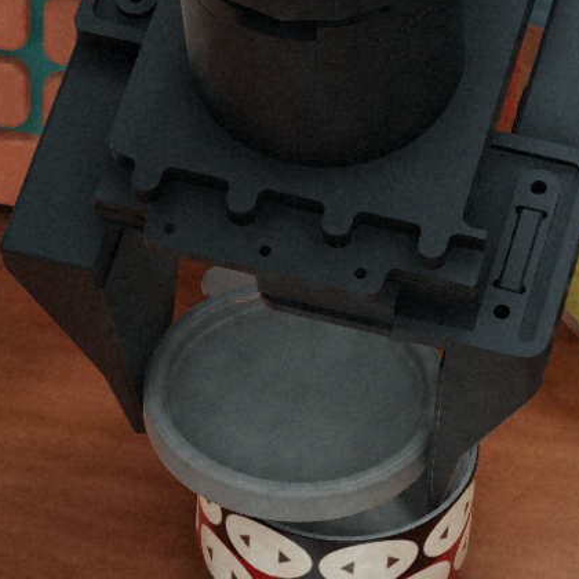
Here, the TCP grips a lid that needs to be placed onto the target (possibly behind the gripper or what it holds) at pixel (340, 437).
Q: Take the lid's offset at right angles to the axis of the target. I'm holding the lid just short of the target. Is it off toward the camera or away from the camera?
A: It's off toward the camera.

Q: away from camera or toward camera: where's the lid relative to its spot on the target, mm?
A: toward camera, 5 mm

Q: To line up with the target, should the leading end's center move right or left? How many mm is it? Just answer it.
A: Right, 10 mm

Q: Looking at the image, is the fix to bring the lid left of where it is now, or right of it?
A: The fix is to bring it right.

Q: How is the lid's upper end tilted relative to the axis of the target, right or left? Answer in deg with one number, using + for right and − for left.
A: -1

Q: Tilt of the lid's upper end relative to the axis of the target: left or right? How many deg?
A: Left, 1 degree

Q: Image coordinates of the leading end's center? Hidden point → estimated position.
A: (295, 411)

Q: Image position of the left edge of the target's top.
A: (199, 427)

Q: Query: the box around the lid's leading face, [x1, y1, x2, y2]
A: [143, 306, 445, 523]

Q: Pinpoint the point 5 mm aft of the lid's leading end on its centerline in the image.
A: (296, 396)

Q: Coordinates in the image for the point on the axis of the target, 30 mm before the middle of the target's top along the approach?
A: (348, 344)

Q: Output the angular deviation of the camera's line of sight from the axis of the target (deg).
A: 43 degrees

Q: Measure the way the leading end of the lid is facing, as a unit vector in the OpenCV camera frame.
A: [-0.11, 0.74, 0.67]

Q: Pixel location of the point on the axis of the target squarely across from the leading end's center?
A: (343, 400)

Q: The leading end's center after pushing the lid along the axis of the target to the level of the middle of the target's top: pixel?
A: (292, 449)
